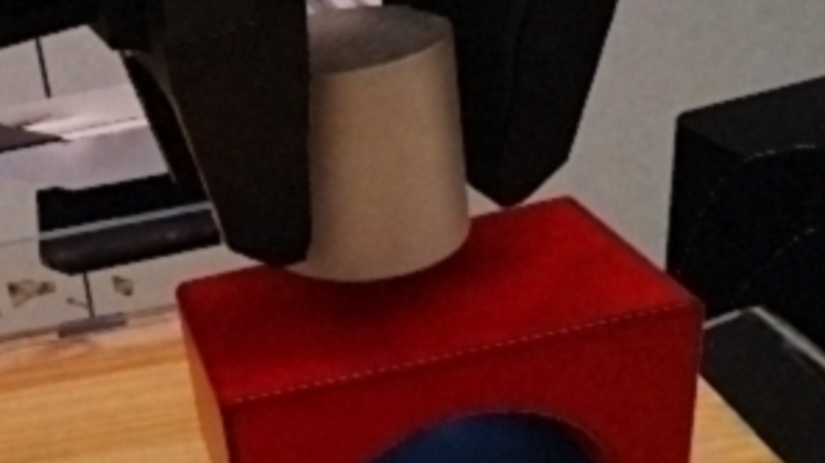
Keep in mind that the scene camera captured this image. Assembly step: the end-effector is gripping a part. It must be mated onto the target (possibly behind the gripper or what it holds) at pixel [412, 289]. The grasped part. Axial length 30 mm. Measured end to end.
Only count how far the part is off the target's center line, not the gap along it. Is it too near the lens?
No

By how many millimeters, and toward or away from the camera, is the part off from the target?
8 mm away from the camera.

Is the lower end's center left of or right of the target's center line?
Left

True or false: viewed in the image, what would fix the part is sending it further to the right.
True

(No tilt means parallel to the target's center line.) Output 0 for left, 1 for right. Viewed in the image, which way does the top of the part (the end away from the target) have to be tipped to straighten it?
1

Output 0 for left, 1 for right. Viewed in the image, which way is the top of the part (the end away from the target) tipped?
0

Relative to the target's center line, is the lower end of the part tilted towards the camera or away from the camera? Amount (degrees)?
Towards, 5°

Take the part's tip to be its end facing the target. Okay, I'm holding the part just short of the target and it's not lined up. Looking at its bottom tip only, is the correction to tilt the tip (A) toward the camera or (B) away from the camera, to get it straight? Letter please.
B
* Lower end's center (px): (362, 231)
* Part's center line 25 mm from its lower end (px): (340, 68)
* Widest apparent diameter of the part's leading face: 209 px
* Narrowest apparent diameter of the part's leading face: 93 px
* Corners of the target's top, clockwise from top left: (172, 279), (572, 190), (711, 302), (221, 408)
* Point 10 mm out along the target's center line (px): (408, 228)
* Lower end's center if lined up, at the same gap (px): (410, 263)
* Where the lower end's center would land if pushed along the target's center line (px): (364, 256)
